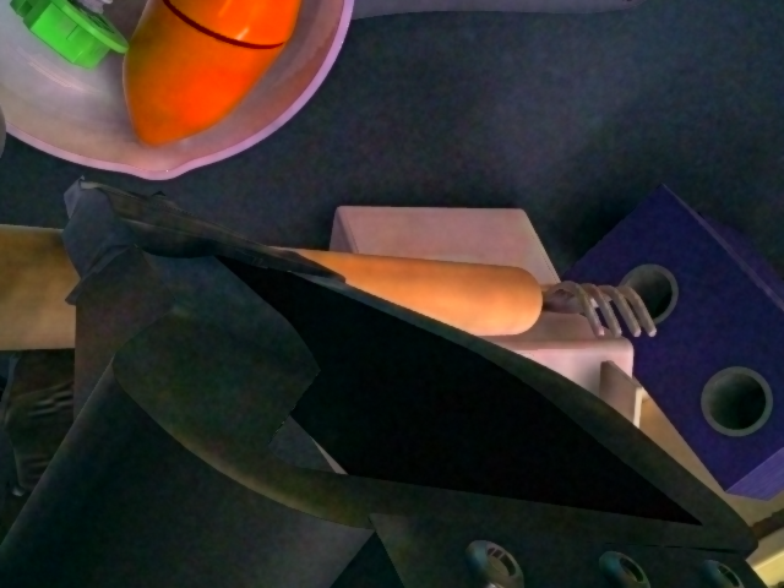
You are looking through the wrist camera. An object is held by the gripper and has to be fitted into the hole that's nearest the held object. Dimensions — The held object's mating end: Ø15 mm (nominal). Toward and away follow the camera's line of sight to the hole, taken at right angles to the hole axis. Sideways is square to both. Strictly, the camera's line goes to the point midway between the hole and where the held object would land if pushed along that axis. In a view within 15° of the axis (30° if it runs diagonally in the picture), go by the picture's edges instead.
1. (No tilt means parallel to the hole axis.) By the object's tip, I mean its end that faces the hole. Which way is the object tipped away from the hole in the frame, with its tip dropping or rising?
rising
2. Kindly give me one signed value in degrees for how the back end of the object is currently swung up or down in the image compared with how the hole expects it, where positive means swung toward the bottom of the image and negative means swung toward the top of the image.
+12°
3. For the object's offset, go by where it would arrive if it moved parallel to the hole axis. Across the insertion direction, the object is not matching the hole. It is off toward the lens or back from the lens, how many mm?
Back from the lens, 7 mm.
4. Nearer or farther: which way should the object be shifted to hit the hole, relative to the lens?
Nearer
